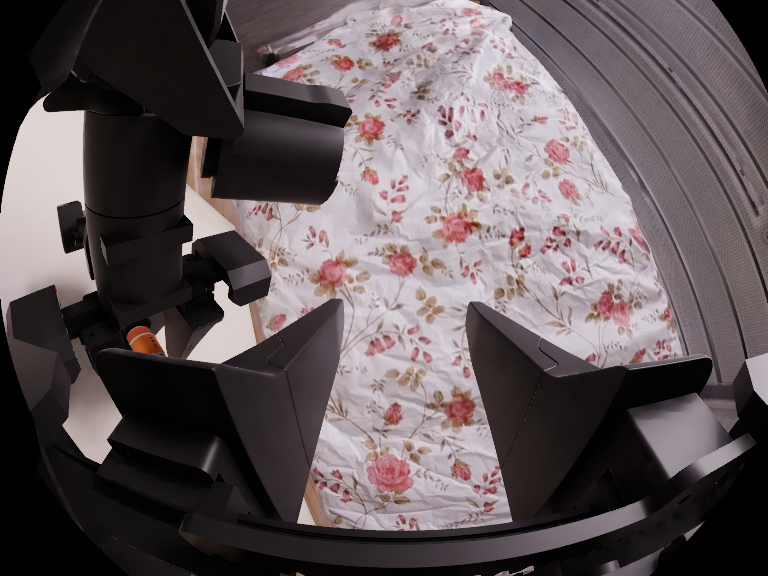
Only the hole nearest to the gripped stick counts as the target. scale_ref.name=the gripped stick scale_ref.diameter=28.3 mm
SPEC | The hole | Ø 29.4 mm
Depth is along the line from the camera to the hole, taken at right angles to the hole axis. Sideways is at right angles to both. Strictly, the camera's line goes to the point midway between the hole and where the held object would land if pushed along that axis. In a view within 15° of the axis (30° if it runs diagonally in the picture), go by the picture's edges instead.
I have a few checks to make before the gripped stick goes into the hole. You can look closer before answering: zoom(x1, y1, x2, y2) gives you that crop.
zoom(70, 270, 170, 370)
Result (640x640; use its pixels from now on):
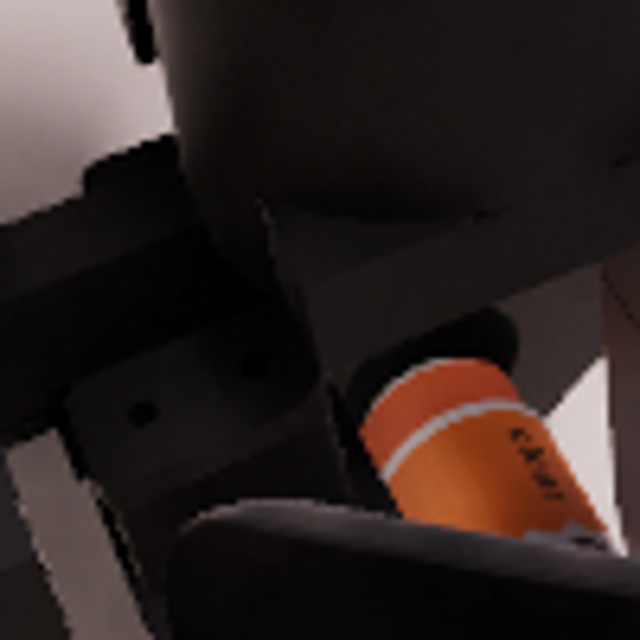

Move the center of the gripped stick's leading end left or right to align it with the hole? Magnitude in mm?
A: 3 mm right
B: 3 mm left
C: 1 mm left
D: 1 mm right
A

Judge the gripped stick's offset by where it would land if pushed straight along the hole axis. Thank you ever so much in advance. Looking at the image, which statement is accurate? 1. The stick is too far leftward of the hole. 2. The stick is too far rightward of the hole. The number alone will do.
1
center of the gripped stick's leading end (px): [430, 415]
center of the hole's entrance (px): [432, 376]
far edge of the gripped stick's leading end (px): [453, 460]
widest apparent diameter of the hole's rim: 197 px
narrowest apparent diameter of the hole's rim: 111 px
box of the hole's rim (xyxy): [343, 304, 519, 444]
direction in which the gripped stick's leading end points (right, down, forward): [-0.73, -0.63, 0.25]
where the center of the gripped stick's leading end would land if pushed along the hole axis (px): [413, 381]
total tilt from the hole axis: 6 deg
